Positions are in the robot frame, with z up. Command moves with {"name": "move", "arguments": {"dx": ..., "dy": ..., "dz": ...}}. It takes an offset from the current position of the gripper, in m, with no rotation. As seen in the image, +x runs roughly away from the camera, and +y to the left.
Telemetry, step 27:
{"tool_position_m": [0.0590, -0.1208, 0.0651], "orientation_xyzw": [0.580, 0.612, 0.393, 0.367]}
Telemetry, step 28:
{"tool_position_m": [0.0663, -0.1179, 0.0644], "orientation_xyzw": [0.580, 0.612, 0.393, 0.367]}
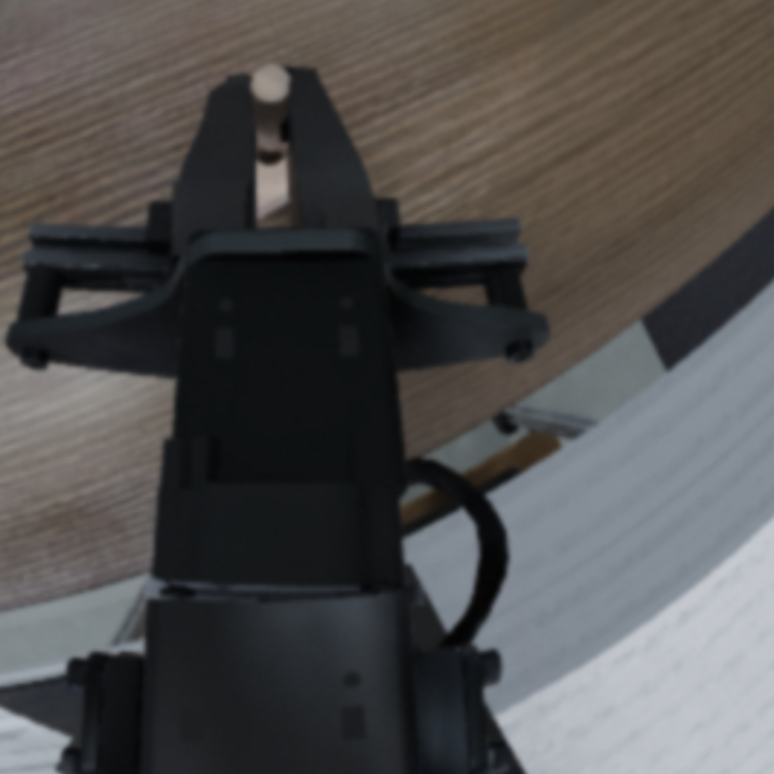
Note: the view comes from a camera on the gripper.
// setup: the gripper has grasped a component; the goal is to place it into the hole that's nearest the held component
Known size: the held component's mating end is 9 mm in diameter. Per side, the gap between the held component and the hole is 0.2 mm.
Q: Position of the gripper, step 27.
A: [0.0590, -0.1208, 0.0651]
